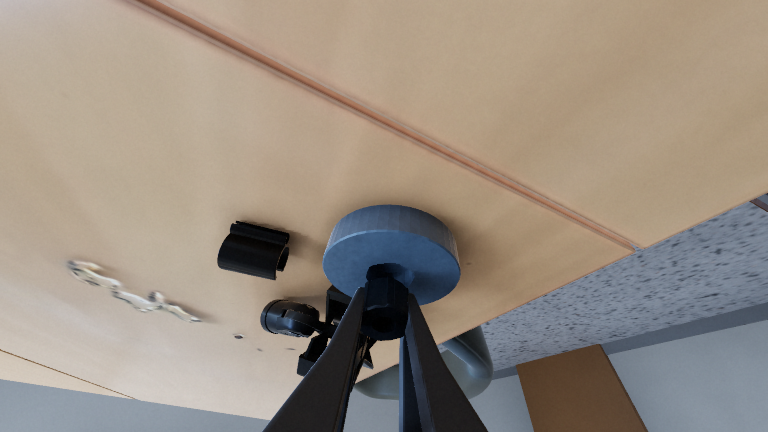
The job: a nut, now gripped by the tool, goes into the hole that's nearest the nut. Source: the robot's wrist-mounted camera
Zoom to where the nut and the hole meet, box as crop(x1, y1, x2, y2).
crop(330, 240, 430, 340)
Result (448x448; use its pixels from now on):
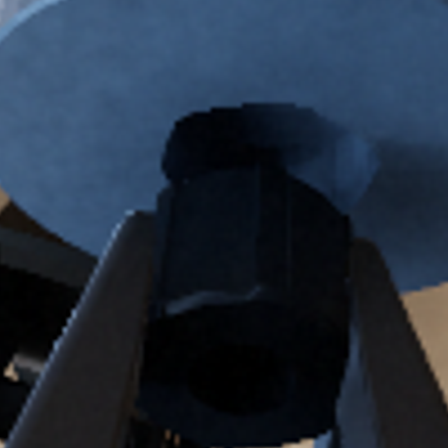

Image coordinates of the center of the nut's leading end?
(247, 238)

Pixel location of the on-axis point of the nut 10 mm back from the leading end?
(243, 323)

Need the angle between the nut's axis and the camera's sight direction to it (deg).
47

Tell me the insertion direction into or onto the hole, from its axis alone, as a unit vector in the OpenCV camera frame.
[0.09, -0.69, 0.72]

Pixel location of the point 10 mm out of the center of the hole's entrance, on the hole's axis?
(260, 257)

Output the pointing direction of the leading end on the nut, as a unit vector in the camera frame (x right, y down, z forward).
[0.04, -0.48, 0.88]

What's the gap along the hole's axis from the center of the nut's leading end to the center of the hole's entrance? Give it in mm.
7.5 mm

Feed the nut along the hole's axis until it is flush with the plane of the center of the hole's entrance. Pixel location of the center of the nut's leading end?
(253, 170)

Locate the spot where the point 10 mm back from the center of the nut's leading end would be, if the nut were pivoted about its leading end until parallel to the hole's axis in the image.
(238, 339)

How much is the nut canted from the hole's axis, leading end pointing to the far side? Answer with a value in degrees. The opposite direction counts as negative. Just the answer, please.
+16

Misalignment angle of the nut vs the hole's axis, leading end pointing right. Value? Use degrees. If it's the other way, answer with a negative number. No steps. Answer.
-2

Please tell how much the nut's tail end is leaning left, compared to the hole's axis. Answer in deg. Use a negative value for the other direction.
-2

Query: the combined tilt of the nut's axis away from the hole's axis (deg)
16
